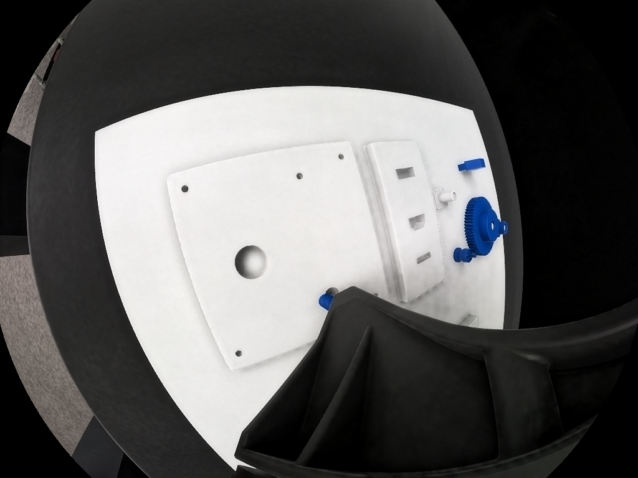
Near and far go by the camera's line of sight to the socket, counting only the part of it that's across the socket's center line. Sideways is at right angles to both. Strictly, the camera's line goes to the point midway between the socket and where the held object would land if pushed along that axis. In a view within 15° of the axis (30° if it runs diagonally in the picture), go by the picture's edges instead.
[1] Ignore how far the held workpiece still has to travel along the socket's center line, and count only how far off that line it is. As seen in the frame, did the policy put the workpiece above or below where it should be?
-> Below
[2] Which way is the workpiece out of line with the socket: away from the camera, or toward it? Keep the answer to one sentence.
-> It is out of line toward the camera.
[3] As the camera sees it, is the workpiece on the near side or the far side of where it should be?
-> the near side
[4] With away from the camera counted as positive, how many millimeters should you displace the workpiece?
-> 3.8 mm
